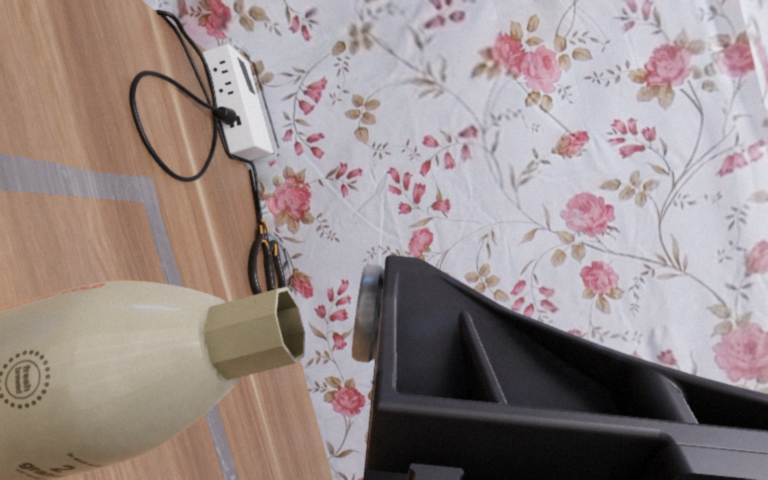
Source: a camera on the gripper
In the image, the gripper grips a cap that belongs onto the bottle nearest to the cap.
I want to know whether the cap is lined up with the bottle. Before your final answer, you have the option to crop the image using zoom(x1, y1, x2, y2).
zoom(250, 220, 440, 410)
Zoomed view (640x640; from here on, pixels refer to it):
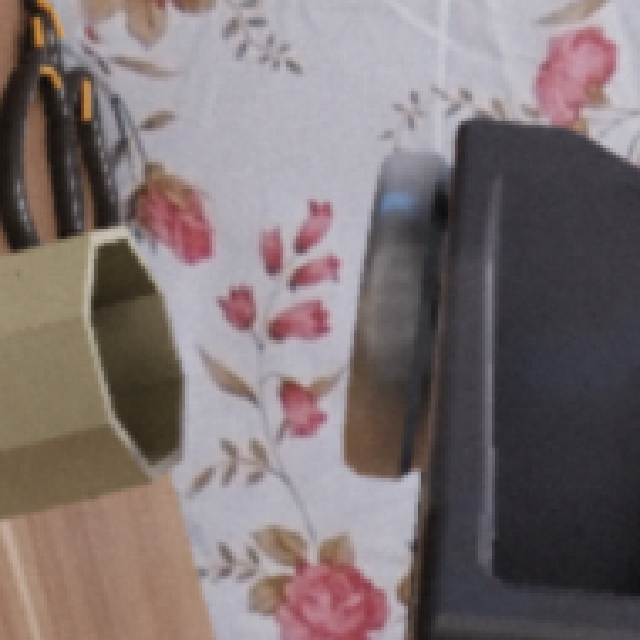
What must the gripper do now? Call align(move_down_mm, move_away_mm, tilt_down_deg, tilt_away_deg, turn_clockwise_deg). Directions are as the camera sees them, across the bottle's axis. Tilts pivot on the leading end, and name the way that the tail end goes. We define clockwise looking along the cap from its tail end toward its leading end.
align(-1.6, 0.1, -22, -8, 0)
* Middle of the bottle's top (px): (138, 349)
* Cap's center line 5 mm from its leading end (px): (413, 313)
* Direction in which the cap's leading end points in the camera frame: [-0.99, -0.12, 0.02]
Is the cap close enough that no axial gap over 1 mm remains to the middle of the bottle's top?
No
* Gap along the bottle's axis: 24 mm
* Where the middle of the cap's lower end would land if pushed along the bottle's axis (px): (141, 364)
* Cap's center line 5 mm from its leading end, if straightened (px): (411, 295)
